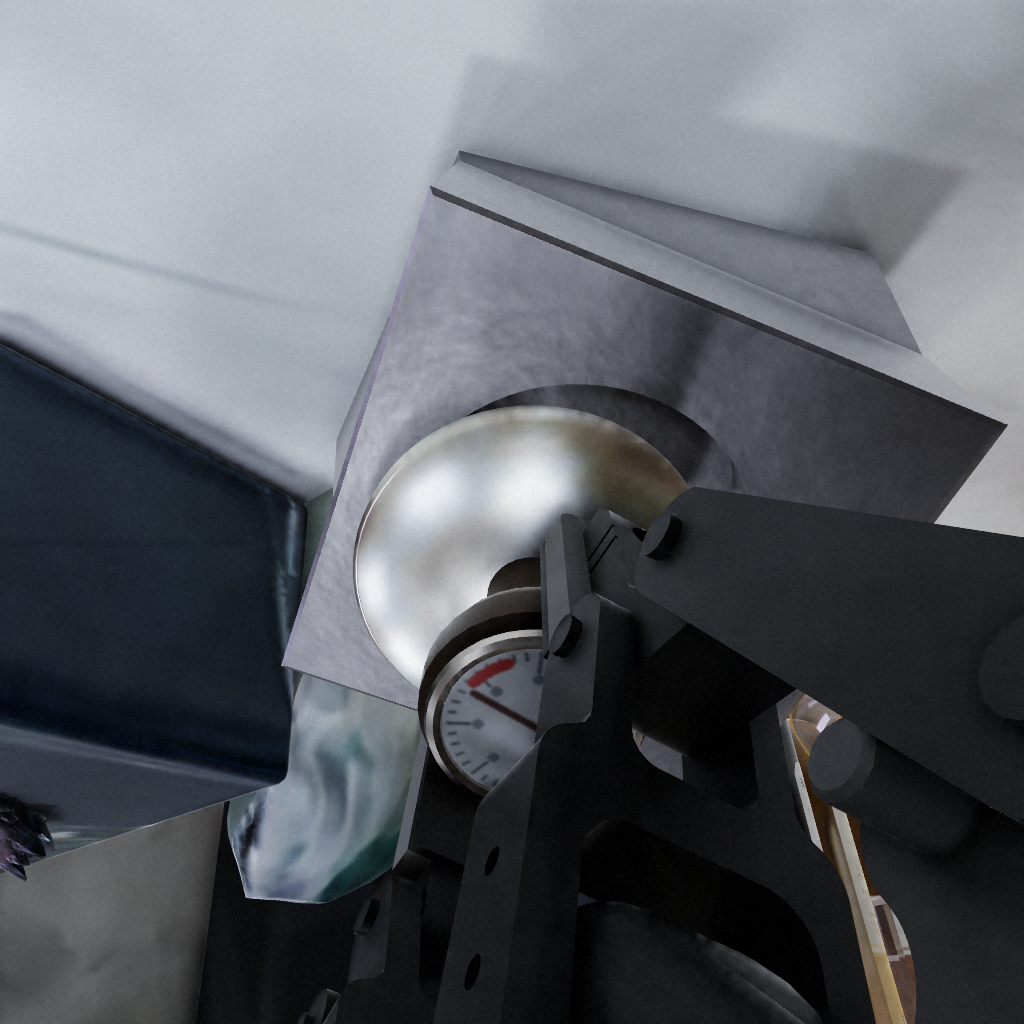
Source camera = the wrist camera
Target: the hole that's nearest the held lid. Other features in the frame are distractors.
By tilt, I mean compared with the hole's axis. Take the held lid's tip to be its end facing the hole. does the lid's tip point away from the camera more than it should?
yes
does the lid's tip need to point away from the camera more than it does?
no
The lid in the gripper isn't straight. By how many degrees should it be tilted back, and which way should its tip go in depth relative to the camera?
5°, tip toward the camera
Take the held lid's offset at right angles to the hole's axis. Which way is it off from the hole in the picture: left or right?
Left
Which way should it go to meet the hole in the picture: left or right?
Right
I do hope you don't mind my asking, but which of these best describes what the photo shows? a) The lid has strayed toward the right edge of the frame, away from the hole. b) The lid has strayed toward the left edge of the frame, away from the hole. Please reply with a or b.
b
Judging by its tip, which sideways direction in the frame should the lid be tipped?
Right
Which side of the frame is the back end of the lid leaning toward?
Right
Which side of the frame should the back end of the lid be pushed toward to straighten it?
Left
